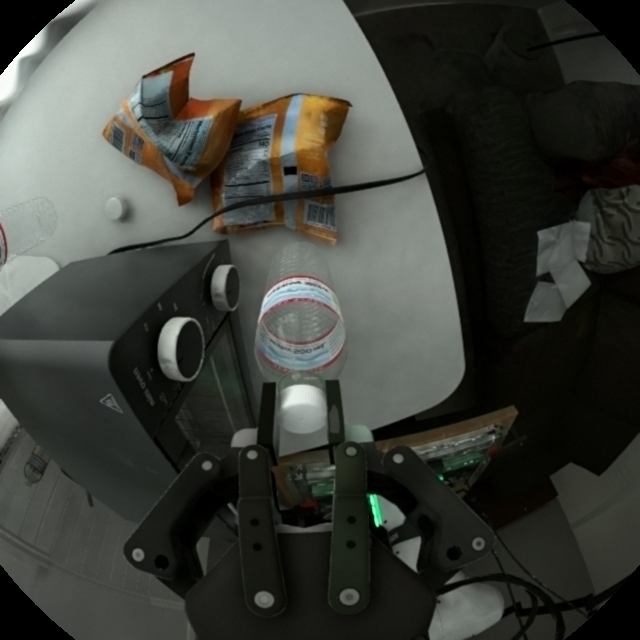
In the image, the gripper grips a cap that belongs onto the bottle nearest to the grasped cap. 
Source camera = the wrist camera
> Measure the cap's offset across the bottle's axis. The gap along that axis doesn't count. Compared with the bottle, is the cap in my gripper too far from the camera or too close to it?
It's too close to the camera.
